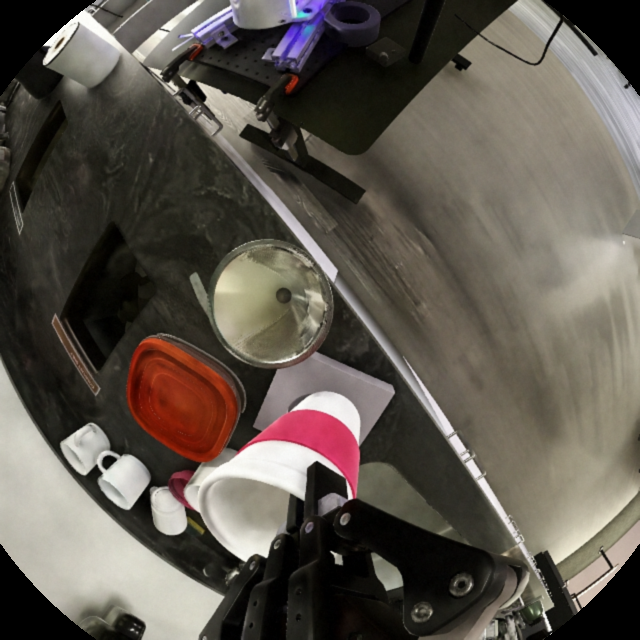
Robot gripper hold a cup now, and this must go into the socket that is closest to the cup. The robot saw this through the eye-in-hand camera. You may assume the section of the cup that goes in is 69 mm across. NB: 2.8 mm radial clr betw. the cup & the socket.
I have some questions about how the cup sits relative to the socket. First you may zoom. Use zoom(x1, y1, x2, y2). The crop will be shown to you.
zoom(120, 290, 460, 630)
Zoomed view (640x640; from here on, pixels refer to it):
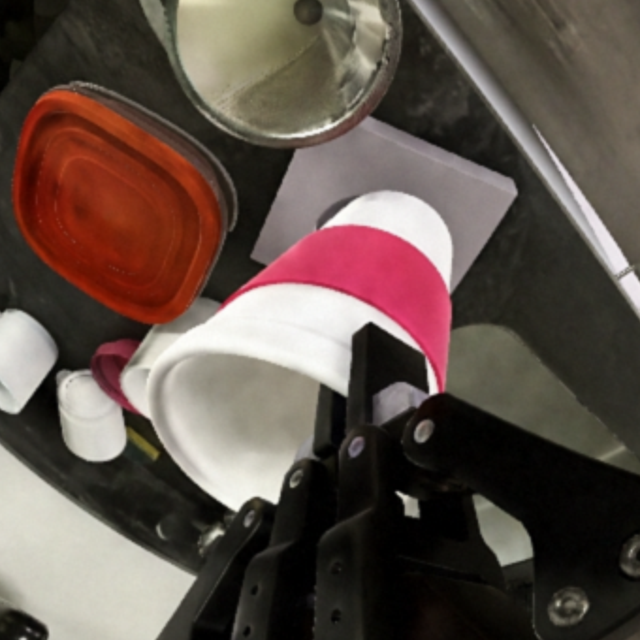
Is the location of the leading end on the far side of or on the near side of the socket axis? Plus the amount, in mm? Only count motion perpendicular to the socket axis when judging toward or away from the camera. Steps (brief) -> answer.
Leading end at (391, 246), socket at (370, 245)
Gap along the axis ≈ 36.7 mm
Pushed straight in, it lands at (394, 213)
Its miss has a component of 34.3 px to the near side
Scale that way ≈ 1.32 px/mm
Offset = 34.3 / 1.32 = 26.0 mm
=> 26.0 mm to the near side
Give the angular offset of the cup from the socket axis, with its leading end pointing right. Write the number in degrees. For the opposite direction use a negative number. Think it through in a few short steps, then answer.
Leading end at (391, 246)
50 mm back along its center line: (368, 290)
If it were straight, that would be at (385, 304)
The difference has a component of 18.8 px left
At about 2.15 px/mm, that's 18.8 / 2.15 = 8.7 mm
Its rear end leans asin(8.7 / 50) = 10° that way, so its leading end points right
=> +10
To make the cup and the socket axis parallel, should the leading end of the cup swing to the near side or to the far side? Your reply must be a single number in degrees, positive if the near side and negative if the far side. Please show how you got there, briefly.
Leading end at (391, 246)
50 mm back along its center line: (368, 290)
If it were straight, that would be at (385, 304)
The difference has a component of 10.7 px to the near side
At about 1.58 px/mm, that's 10.7 / 1.58 = 6.8 mm
Its rear end leans asin(6.8 / 50) = 8° that way, so its leading end points to the far side
=> +8
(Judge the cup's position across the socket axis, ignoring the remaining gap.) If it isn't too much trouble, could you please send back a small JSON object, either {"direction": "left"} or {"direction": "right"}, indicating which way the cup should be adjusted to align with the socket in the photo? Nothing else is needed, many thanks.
{"direction": "left"}
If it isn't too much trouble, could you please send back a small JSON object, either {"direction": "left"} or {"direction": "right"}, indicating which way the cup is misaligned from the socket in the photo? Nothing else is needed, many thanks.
{"direction": "right"}
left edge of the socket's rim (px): (312, 236)
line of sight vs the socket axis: 35°
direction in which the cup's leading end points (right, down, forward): [0.24, -0.06, 0.97]
